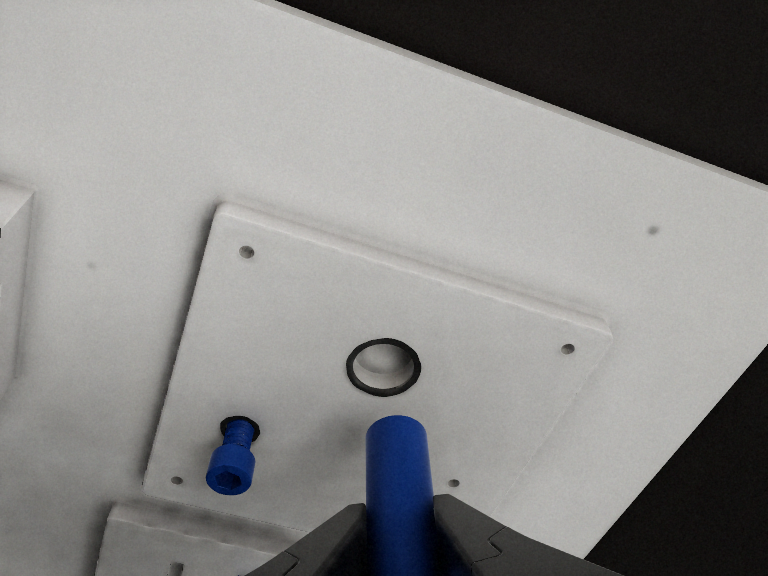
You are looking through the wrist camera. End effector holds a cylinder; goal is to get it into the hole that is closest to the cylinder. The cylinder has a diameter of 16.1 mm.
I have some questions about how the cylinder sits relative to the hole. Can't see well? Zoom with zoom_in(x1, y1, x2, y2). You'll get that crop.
zoom_in(280, 196, 660, 576)
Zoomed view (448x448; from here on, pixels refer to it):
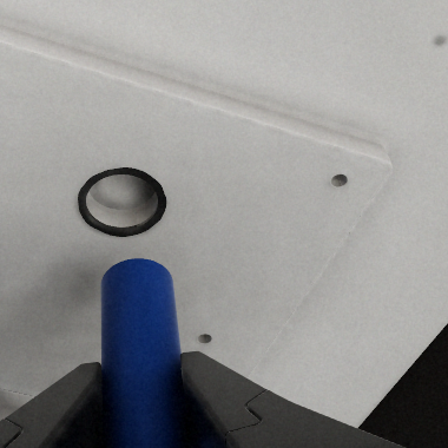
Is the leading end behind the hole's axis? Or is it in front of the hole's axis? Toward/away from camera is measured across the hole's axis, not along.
behind
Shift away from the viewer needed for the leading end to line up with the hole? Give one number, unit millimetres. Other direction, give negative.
-7
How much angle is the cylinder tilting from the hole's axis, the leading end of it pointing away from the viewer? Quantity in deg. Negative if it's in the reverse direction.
2
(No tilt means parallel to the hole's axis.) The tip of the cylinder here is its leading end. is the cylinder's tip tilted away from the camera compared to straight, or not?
yes
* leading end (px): [136, 284]
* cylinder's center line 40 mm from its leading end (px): [146, 439]
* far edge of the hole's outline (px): [122, 229]
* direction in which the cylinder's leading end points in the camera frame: [-0.03, -0.53, 0.85]
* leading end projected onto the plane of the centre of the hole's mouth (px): [135, 223]
